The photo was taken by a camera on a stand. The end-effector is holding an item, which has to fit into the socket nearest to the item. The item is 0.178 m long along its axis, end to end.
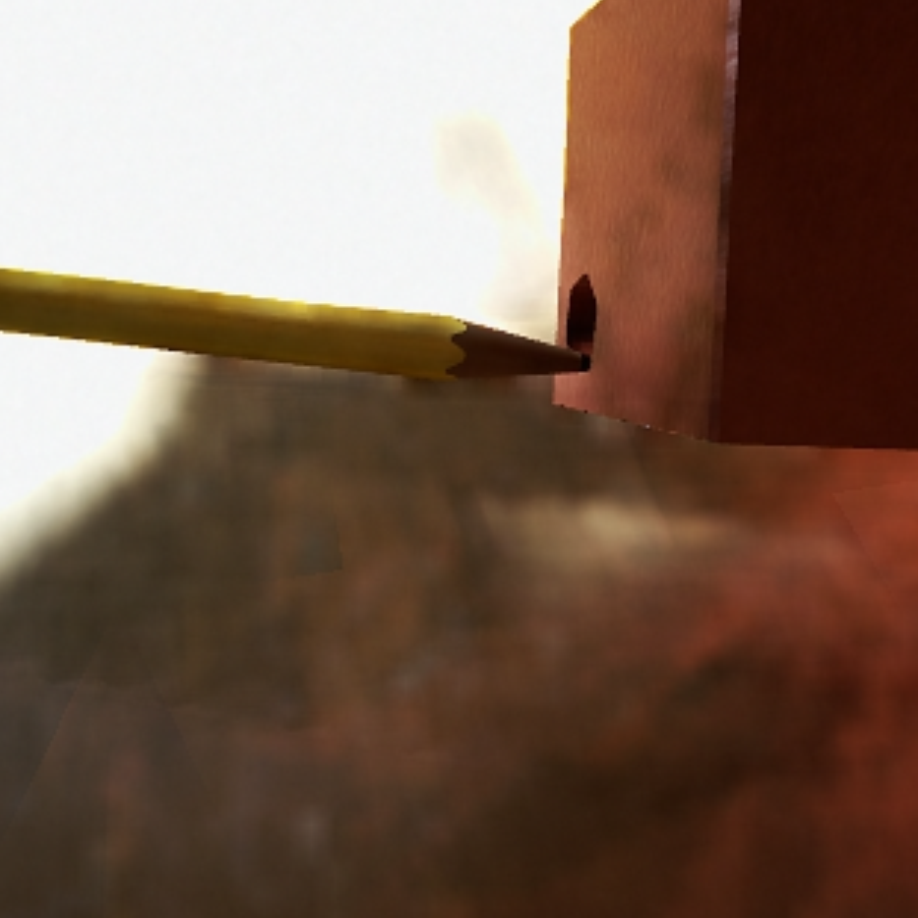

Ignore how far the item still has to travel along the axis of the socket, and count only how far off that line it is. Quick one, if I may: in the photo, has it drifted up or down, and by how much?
Down, 4.8 mm
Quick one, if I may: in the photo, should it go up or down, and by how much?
Up, 4.8 mm
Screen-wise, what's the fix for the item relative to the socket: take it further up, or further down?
Take it further up on the screen.
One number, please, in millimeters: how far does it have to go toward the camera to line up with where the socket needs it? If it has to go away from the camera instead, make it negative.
-8.6 mm
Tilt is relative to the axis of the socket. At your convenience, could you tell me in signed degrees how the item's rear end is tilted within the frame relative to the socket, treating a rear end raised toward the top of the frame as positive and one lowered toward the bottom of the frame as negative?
+4°
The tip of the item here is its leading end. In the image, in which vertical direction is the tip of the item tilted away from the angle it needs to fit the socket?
Down
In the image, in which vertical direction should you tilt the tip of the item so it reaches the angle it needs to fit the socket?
Up
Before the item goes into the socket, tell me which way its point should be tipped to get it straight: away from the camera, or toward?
Toward
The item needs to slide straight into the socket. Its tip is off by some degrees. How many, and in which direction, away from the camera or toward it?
2 degrees, away from the camera.
